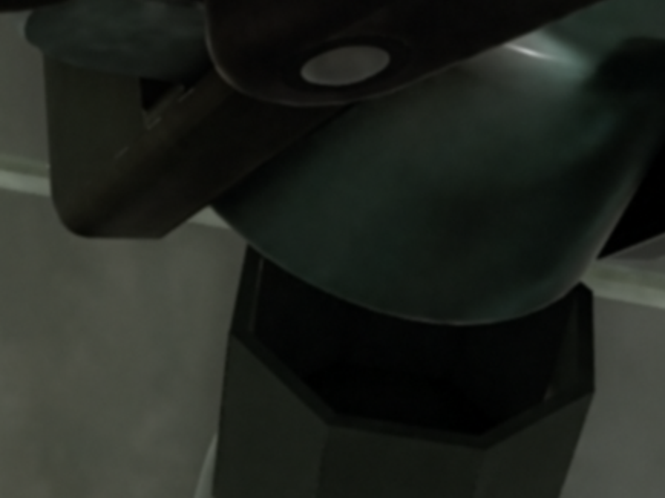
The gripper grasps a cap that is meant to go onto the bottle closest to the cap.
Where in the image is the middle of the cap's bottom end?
(377, 167)
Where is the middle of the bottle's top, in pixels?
(416, 310)
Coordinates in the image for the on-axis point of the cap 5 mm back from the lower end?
(399, 115)
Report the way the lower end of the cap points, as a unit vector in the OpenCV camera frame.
[-0.35, 0.63, 0.70]
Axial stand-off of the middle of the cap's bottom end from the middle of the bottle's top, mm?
11 mm
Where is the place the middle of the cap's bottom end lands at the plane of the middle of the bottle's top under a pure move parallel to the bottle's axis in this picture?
(358, 278)
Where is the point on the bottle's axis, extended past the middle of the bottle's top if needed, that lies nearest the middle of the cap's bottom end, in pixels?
(439, 199)
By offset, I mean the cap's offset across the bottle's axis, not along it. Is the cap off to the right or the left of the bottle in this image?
The left
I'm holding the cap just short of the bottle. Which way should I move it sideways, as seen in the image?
Right.
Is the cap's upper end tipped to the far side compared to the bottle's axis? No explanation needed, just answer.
yes
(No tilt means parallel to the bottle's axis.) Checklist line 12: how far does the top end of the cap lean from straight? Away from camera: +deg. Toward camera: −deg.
2°
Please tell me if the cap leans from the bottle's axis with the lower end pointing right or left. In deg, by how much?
12 degrees left
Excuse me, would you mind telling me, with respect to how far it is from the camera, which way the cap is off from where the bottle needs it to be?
Too far from the camera
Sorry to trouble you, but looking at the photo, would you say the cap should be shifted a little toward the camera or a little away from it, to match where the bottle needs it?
toward
